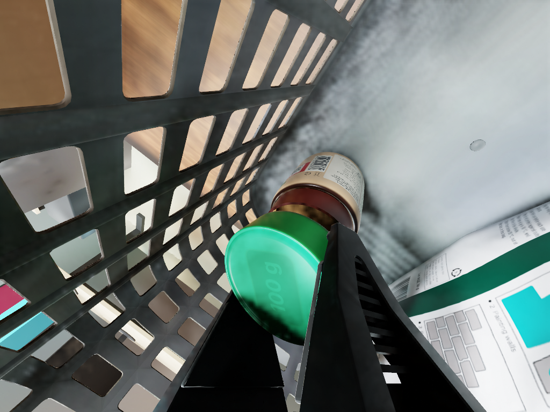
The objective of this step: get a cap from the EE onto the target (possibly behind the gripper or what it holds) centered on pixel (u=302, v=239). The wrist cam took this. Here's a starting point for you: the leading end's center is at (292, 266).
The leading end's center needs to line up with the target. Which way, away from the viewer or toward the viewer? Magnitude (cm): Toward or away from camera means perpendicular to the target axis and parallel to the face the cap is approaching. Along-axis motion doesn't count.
away, 0.28 cm
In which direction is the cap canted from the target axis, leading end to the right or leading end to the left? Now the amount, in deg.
right, 12°
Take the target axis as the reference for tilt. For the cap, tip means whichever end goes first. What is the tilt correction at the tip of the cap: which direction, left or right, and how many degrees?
Left, 12°
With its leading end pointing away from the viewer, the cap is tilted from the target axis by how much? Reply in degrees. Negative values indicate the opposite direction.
10
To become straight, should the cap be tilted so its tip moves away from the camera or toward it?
It should be tilted so its tip moves toward the camera.
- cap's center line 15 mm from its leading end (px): (278, 282)
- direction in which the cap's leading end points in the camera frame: [0.53, -0.31, 0.79]
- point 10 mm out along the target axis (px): (298, 249)
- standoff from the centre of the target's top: 2.58 cm
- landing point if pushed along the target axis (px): (305, 237)
